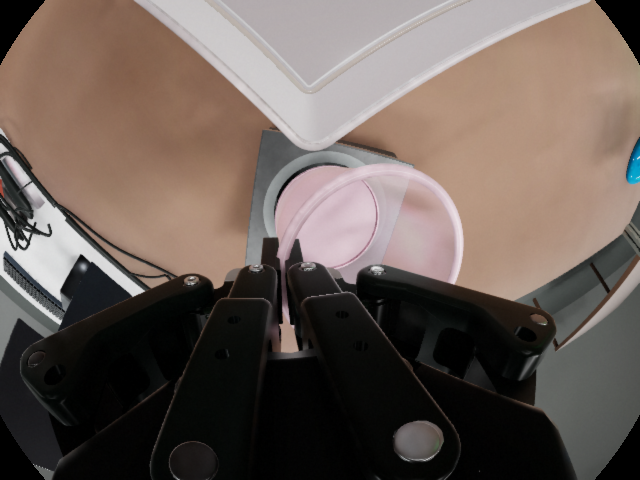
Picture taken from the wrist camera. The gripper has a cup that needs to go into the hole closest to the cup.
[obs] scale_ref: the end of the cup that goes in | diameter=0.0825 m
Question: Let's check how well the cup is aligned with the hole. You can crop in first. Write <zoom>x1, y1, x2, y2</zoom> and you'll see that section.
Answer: <zoom>200, 130, 420, 350</zoom>
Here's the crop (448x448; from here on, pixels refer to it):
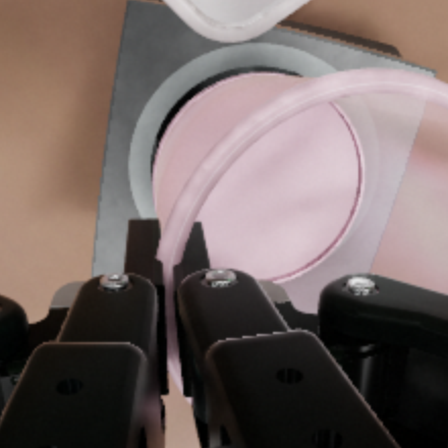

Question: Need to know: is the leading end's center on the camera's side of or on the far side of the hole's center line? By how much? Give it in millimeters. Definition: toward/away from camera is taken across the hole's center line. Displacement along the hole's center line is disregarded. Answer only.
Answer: 0 mm

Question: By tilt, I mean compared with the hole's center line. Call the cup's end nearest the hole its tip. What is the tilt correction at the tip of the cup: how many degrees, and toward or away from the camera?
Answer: 5° toward the camera

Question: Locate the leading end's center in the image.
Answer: (261, 182)

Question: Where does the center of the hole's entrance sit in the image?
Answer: (256, 172)

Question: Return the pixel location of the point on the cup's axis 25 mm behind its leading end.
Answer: (280, 199)

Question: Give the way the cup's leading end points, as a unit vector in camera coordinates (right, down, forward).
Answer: [-0.22, -0.31, 0.93]

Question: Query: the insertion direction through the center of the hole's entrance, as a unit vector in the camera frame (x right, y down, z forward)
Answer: [-0.07, -0.43, 0.90]

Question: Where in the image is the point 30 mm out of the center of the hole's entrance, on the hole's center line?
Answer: (264, 201)

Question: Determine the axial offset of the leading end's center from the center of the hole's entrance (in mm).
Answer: 11

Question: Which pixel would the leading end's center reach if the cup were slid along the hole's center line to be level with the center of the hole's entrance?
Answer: (259, 172)

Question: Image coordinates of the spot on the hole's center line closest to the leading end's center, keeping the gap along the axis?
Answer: (259, 181)

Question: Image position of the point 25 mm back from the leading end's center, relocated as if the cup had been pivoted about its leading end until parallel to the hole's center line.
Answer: (269, 209)

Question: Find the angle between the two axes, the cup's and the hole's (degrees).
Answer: 11
